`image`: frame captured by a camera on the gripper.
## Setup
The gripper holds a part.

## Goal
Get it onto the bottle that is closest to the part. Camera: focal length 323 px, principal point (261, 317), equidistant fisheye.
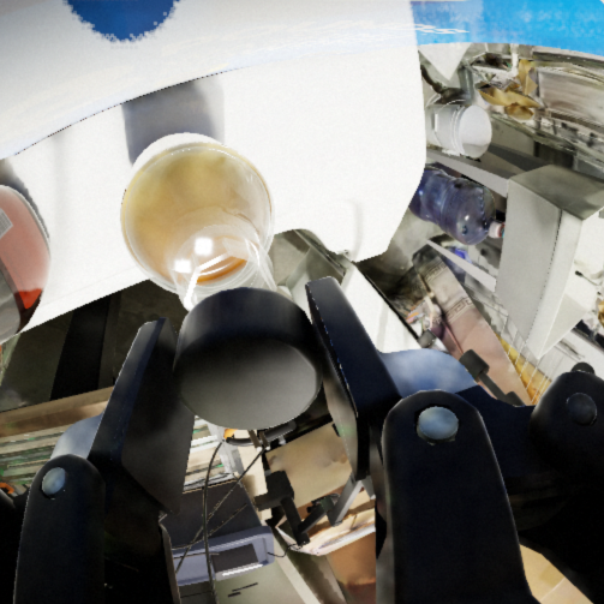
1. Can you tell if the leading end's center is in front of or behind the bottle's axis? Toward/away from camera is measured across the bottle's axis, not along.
Behind
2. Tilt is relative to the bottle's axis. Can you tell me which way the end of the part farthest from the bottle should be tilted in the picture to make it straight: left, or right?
Right
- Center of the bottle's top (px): (231, 295)
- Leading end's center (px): (247, 345)
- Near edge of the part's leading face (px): (223, 289)
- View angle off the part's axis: 41 deg
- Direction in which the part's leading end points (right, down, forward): [-0.04, -0.58, 0.81]
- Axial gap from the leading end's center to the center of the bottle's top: 17 mm
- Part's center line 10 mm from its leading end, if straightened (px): (260, 376)
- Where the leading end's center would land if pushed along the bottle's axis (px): (229, 304)
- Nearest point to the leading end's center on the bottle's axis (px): (249, 334)
